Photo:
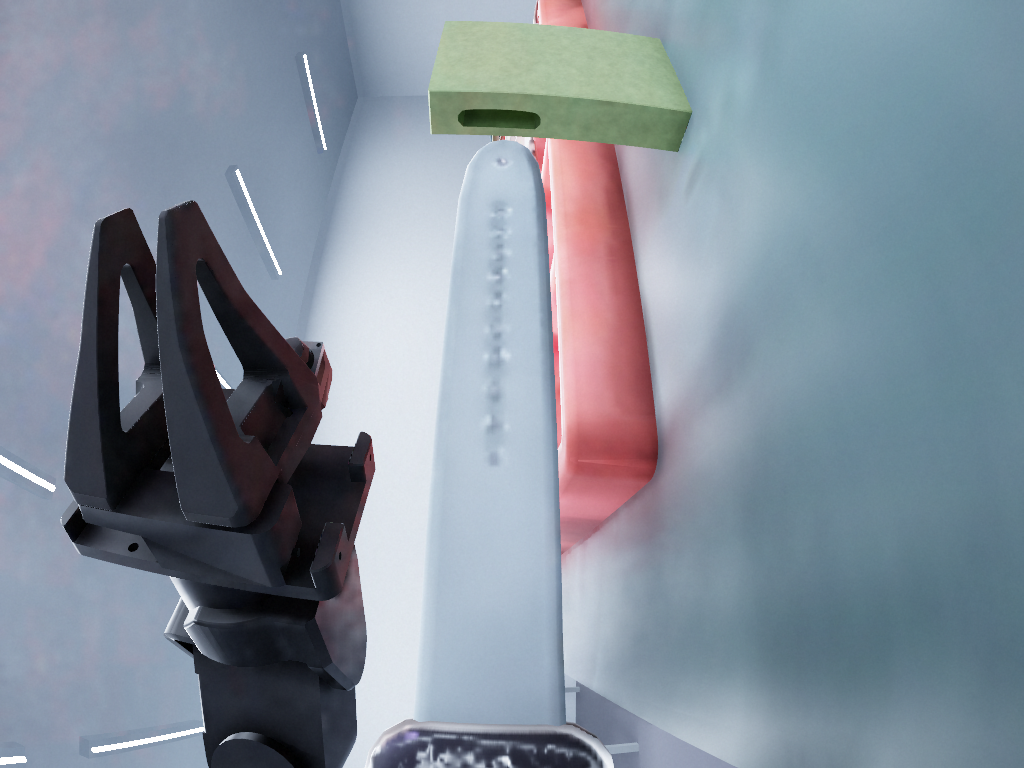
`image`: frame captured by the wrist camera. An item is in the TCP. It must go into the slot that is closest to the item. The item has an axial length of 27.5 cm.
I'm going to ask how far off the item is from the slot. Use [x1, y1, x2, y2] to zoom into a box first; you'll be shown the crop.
[290, 0, 710, 420]
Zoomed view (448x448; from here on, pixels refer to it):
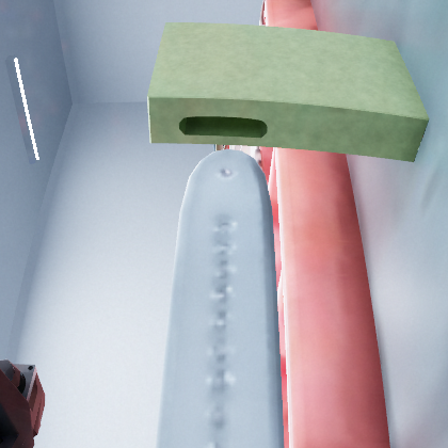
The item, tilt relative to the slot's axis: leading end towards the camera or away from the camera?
away
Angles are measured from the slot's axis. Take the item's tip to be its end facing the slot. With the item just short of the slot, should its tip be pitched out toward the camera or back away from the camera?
Out toward the camera
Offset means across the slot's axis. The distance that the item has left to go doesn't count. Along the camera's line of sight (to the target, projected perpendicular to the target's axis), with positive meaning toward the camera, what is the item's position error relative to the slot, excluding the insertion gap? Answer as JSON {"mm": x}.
{"mm": 3.9}
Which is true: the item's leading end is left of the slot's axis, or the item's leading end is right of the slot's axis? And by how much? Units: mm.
right, 1.4 mm
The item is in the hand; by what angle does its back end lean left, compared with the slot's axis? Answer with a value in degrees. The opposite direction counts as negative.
0
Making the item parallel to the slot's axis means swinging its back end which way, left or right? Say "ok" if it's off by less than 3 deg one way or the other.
ok
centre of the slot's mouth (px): x=223, y=126
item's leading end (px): x=227, y=152
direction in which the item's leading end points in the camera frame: [0.01, -0.86, 0.51]
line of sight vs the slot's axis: 35 deg
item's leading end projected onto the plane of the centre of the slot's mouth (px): x=228, y=115
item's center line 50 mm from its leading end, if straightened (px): x=224, y=307
